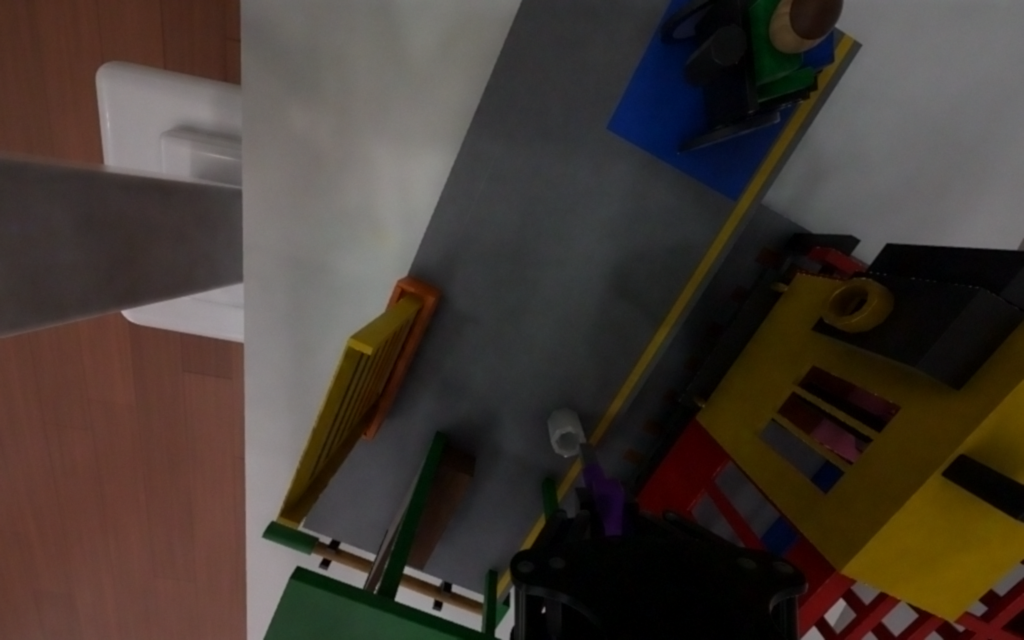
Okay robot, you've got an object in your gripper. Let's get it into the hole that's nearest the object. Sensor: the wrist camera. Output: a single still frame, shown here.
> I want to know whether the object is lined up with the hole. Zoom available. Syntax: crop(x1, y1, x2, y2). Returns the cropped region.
crop(510, 390, 610, 490)
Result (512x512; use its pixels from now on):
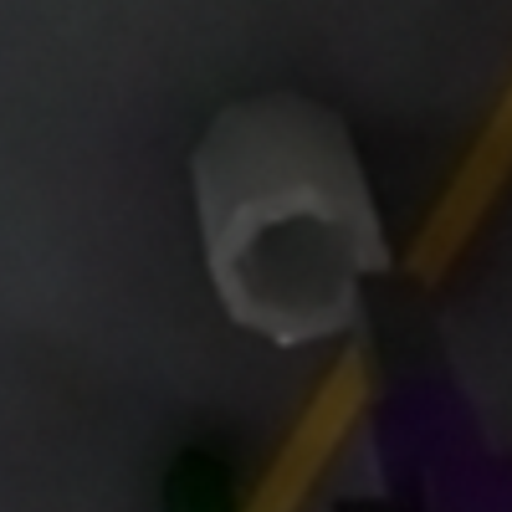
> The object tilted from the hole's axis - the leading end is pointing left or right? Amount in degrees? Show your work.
Leading end at [381, 289]
30 mm back along its center line: [435, 463]
If it were straight, that would be at [437, 463]
The difference has a component of 1.4 px left
At about 9.68 px/mm, that's 1.4 / 9.68 = 0.1 mm
Its back end leans asin(0.1 / 30) = 0° that way
So: 0°
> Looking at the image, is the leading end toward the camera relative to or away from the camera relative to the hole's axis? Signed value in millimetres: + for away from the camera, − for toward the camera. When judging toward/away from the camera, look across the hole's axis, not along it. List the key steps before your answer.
Leading end at [381, 289], hole at [300, 265]
Gap along the axis ≈ 15.5 mm
Pushed straight in, it lands at [358, 215]
Its miss has a component of 34.4 px toward the camera
Scale that way ≈ 6.82 px/mm
Offset = 34.4 / 6.82 = 5.0 mm
So: -5.0
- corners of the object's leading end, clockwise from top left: [353, 264], [411, 263], [409, 313], [352, 314]
